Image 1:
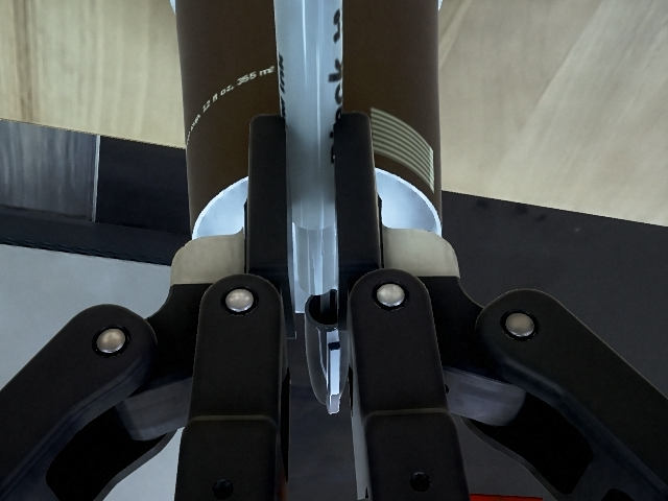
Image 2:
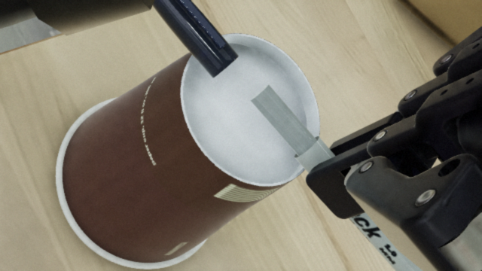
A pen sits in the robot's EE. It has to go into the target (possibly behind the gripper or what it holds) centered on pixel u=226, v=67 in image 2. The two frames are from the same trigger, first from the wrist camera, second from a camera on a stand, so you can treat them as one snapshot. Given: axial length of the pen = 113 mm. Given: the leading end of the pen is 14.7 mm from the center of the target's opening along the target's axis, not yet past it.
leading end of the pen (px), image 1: (316, 279)
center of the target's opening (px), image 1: (328, 307)
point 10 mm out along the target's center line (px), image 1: (328, 285)
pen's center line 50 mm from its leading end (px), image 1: (312, 128)
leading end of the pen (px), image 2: (259, 92)
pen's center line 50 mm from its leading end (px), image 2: (347, 193)
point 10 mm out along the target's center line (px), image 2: (244, 88)
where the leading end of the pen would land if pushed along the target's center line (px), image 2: (232, 61)
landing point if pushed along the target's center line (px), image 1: (317, 312)
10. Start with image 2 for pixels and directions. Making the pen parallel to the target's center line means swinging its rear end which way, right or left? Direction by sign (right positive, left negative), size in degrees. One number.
0
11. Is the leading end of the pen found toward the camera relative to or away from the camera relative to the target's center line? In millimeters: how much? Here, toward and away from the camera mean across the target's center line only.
away, 0.7 mm
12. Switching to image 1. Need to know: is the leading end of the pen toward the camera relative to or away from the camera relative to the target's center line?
toward
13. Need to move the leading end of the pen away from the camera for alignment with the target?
yes
